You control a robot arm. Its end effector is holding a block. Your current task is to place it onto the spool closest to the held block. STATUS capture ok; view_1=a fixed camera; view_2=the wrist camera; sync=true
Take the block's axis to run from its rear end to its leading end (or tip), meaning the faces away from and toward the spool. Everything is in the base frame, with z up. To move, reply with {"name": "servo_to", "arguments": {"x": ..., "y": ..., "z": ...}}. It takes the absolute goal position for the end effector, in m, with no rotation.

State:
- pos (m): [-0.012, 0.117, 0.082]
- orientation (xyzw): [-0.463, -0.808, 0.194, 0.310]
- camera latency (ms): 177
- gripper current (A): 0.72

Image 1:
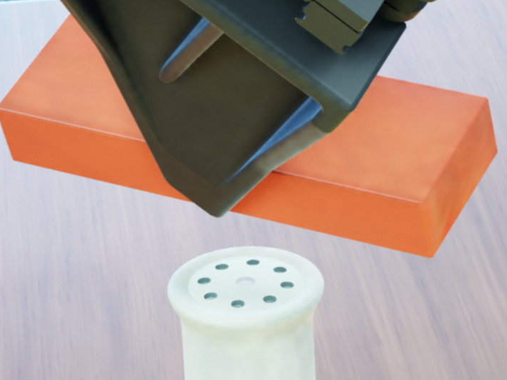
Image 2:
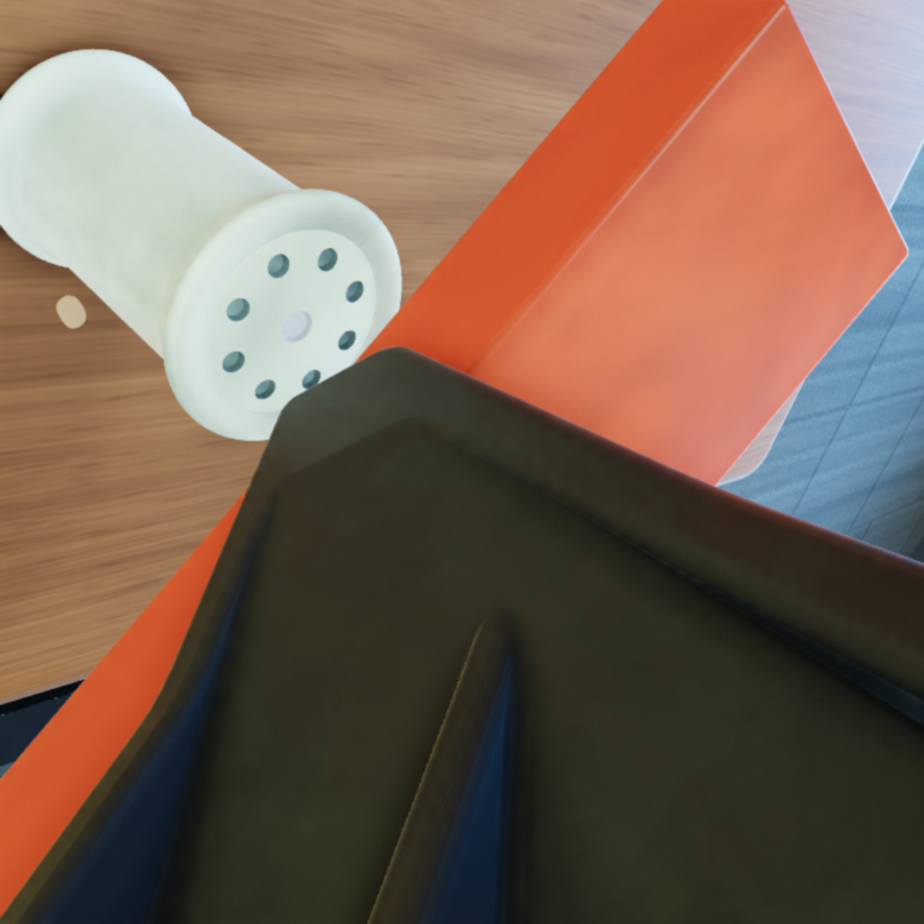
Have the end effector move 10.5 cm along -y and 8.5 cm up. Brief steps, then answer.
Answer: Now at [-0.012, 0.117, 0.082]
Move by [0.000, -0.105, 0.085]
x: -0.012 + 0.000 = -0.012
y: 0.117 - 0.105 = 0.012
z: 0.082 + 0.085 = 0.167
Final answer: {"name": "servo_to", "arguments": {"x": -0.012, "y": 0.012, "z": 0.167}}

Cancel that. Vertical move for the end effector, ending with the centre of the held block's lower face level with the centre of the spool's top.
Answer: {"name": "servo_to", "arguments": {"x": -0.012, "y": 0.117, "z": 0.053}}

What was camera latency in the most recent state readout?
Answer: 177 ms
